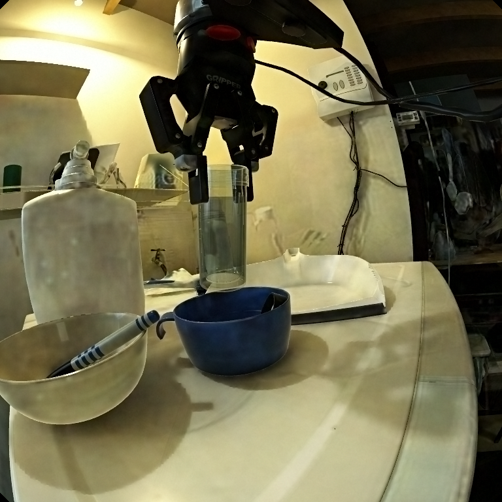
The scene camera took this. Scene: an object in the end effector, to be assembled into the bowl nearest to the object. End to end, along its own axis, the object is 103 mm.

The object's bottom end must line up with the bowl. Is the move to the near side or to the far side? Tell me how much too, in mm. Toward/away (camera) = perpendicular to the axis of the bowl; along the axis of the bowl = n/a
Hard to tell from this view: somewhere between 12.0 mm to the near side and 3.0 mm to the far side. I'd look again from closer, or from another side.
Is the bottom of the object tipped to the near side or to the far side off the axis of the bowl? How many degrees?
10° to the far side
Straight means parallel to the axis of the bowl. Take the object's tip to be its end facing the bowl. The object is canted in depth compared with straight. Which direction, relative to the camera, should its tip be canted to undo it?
Toward the camera
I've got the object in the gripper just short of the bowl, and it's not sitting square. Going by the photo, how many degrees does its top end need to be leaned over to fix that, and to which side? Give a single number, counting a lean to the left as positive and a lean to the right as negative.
7°
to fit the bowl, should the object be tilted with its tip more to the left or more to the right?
right
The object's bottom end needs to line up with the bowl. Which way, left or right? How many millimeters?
4.6 mm right
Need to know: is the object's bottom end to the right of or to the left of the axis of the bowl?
left
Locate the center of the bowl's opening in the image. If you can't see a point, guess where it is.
(230, 301)
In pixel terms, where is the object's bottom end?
(223, 283)
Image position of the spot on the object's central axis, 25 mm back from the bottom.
(222, 257)
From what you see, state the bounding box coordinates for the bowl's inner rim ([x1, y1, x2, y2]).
[175, 287, 287, 321]
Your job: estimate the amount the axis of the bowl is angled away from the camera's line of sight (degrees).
75
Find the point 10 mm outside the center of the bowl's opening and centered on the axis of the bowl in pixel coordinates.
(229, 290)
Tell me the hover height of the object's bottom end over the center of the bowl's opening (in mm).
15.9
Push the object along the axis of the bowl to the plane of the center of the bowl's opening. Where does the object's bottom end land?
(225, 300)
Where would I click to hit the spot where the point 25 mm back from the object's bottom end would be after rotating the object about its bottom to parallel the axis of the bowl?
(219, 256)
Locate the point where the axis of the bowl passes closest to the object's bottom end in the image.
(228, 284)
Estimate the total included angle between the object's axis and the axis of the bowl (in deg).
12
